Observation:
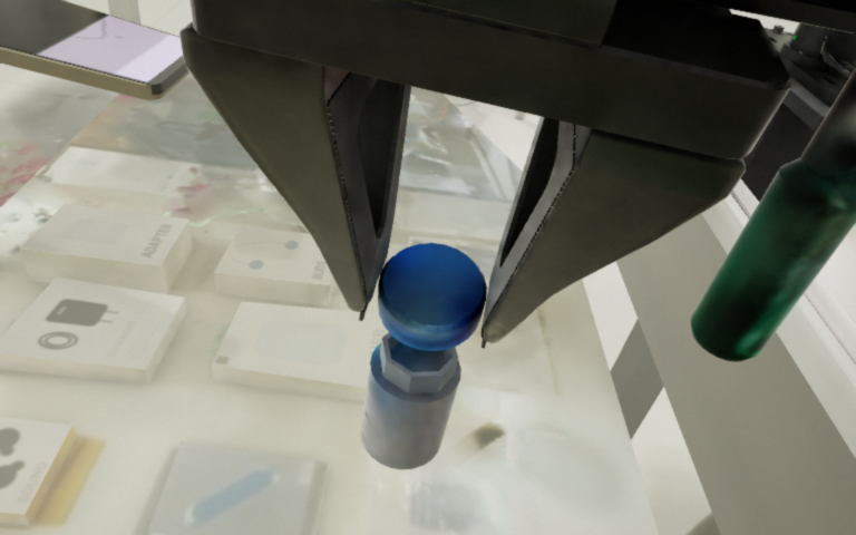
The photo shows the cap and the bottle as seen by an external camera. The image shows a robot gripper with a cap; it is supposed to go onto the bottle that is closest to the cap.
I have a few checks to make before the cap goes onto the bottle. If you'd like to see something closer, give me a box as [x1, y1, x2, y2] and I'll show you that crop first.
[340, 230, 510, 400]
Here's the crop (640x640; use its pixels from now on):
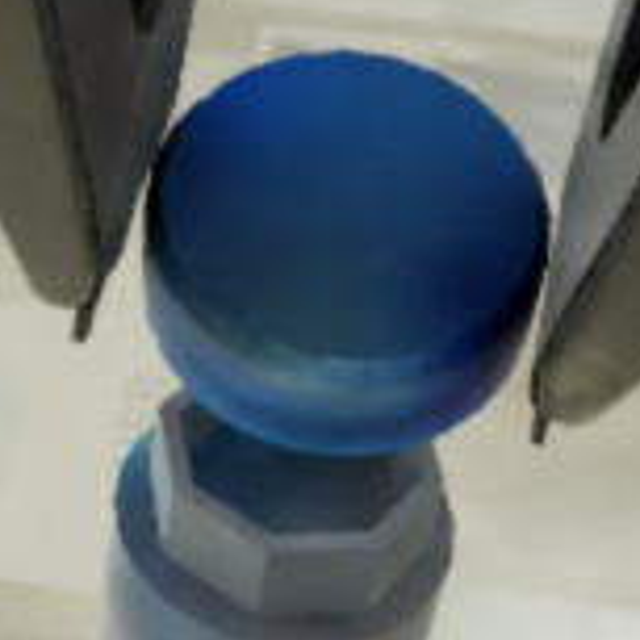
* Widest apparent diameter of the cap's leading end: 391 px
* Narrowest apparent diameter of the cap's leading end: 325 px
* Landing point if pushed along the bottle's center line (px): (303, 442)
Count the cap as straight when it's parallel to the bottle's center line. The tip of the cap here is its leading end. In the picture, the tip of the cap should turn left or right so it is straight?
left
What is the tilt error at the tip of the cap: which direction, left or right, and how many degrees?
Right, 2°
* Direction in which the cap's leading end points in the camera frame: [-0.08, 0.60, 0.80]
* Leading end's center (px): (338, 283)
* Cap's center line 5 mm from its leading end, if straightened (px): (350, 227)
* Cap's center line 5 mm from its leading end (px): (344, 241)
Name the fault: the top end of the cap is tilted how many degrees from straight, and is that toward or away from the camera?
15 degrees toward the camera
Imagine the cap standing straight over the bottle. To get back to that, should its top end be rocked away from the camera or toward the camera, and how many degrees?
Away from the camera, 15 degrees.
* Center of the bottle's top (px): (300, 442)
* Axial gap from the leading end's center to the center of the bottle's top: 15.4 mm
